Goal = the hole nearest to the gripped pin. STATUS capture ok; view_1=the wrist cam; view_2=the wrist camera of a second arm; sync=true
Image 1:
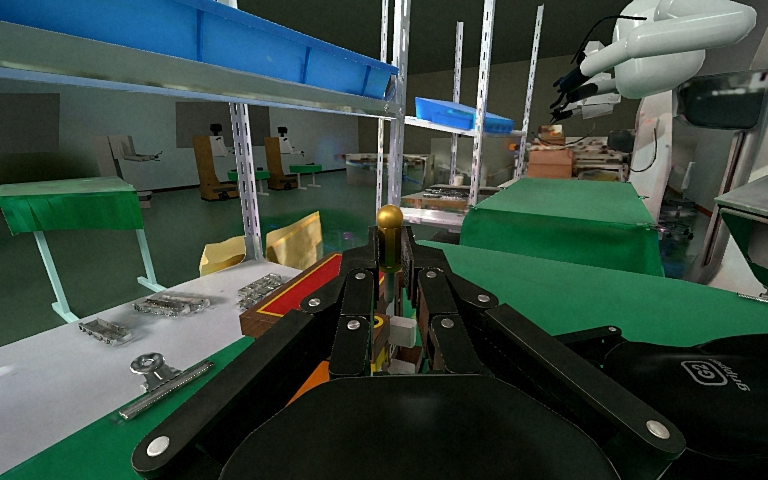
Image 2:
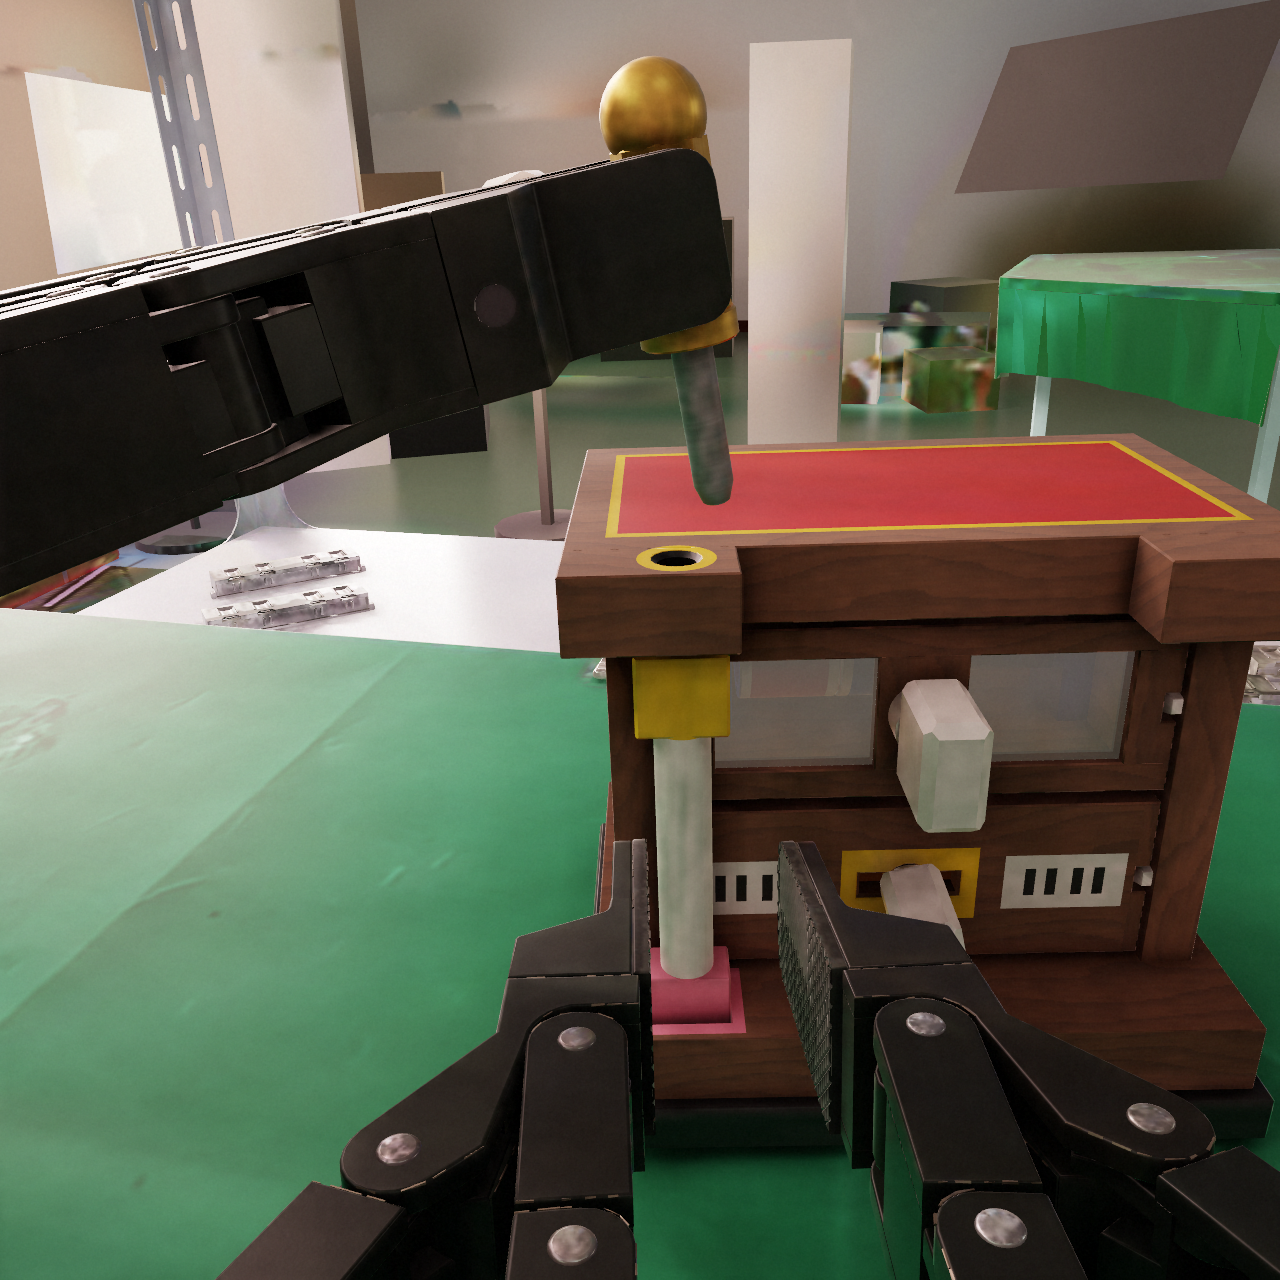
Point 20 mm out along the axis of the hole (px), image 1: [371, 290]
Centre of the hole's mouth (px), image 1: [372, 321]
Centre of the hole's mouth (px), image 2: [676, 557]
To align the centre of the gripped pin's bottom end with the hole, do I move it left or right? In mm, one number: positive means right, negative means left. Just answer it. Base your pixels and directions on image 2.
-6.4
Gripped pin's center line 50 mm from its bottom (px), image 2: [657, 141]
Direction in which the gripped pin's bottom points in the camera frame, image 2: [0.18, 0.89, 0.43]
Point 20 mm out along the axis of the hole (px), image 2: [673, 434]
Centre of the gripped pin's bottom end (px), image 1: [388, 301]
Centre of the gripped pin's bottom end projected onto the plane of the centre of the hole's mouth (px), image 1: [388, 318]
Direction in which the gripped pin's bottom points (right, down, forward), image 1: [0.00, 0.89, 0.45]
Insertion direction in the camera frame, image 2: [0.03, 0.92, 0.39]
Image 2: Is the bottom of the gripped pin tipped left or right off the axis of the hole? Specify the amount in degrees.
Right, 9°
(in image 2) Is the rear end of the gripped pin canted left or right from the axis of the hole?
Left
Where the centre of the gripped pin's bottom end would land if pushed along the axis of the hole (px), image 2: [717, 574]
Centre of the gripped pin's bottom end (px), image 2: [716, 501]
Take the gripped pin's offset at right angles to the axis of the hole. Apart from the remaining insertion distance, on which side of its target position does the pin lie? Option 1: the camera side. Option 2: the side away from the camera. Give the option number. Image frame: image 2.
1
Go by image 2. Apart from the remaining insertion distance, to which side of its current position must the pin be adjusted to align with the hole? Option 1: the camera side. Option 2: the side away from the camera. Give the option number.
2
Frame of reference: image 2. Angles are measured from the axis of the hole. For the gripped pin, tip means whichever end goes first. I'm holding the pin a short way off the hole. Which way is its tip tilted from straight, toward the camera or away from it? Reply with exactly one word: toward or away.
away
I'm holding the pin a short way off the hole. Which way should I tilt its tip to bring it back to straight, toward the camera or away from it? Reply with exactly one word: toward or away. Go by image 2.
toward
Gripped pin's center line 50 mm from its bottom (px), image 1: [389, 223]
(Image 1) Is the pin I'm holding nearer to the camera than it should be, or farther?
It's farther than it should be.
